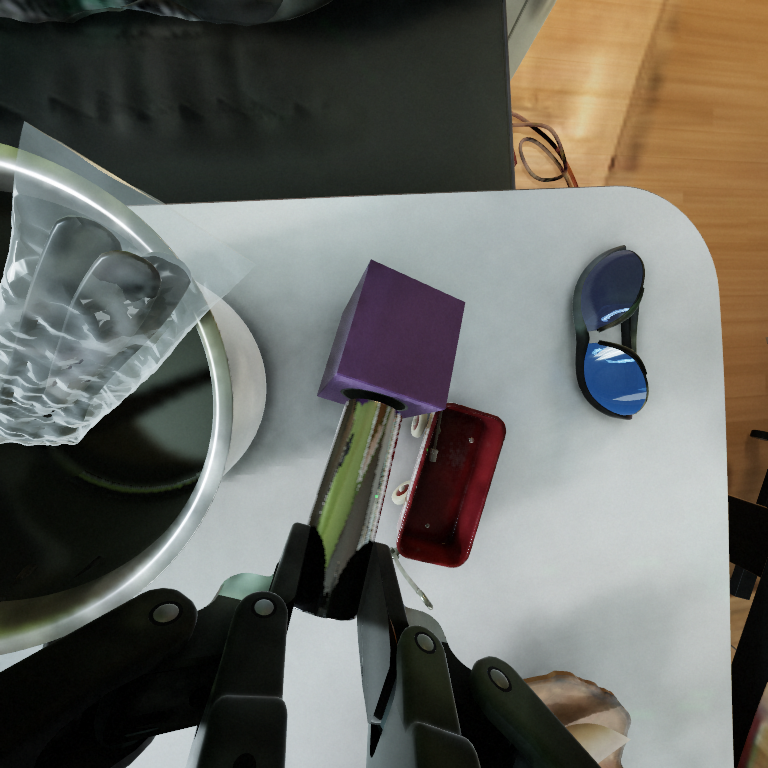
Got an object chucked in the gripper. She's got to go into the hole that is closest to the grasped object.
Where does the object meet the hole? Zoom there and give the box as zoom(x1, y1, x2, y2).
zoom(250, 300, 600, 650)
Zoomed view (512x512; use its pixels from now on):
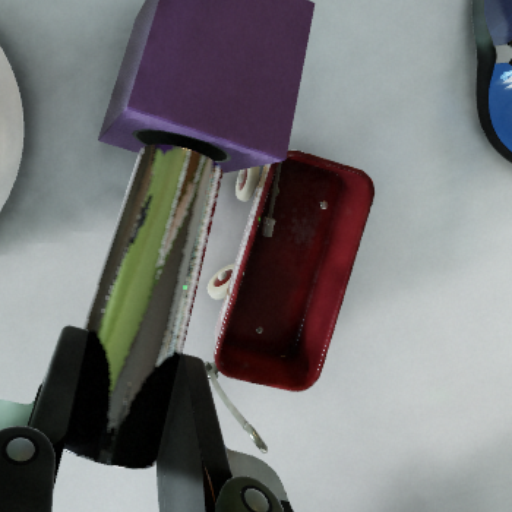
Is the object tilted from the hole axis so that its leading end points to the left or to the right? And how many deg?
right, 1.1°
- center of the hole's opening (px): (181, 147)
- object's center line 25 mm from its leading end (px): (160, 238)
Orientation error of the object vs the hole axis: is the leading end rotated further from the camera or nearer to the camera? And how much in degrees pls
further, 9.7°
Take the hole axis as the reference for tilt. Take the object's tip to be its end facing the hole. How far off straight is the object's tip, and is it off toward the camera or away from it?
9.7°, away from the camera
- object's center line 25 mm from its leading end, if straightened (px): (161, 240)
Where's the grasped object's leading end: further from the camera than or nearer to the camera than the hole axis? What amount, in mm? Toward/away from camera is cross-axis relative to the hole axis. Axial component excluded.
Can't tell exactly from this view: somewhere between 11.0 mm nearer and 1.0 mm nearer. I'd look again from closer, or from another side.
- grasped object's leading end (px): (181, 163)
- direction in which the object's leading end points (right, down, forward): [0.24, -0.87, 0.43]
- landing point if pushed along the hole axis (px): (186, 143)
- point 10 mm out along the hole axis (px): (174, 175)
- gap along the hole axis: 6.7 mm
